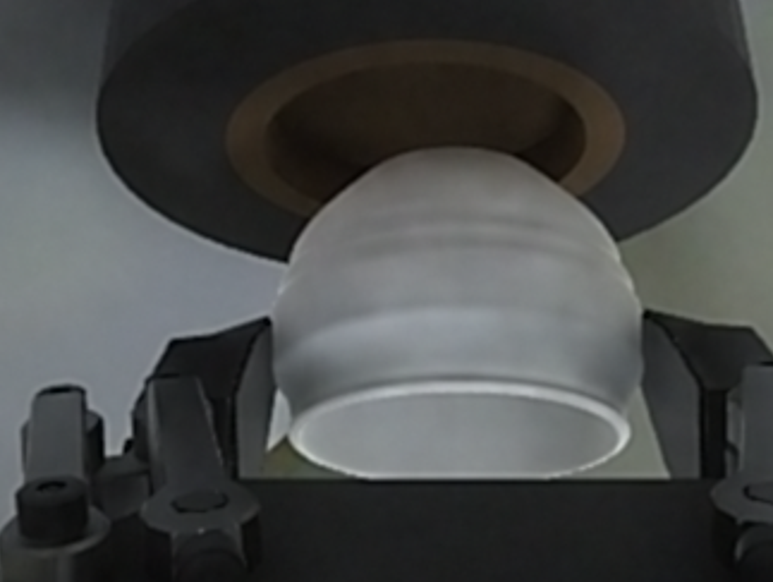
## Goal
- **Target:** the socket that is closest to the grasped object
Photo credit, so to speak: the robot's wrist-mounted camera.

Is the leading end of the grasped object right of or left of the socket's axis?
Right
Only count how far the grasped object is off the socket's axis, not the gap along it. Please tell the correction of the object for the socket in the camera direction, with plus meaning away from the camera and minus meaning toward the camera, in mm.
-7.0 mm
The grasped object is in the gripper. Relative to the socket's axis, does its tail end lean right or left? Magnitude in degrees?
1° left
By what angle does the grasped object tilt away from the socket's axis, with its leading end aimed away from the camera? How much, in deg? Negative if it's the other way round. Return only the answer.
-1
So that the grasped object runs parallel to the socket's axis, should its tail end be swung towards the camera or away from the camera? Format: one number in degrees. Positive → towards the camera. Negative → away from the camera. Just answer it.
1
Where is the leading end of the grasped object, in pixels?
(451, 186)
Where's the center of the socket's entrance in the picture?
(424, 148)
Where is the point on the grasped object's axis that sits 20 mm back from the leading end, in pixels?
(454, 293)
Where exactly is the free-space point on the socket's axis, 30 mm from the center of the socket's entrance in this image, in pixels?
(428, 312)
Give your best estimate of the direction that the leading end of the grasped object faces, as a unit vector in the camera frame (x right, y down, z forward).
[0.02, -0.84, 0.54]
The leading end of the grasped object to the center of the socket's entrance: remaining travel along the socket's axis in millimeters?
4.0 mm
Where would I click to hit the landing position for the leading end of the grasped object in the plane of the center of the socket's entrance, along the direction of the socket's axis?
(450, 166)
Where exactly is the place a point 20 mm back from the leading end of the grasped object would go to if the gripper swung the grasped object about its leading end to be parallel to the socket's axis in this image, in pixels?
(455, 293)
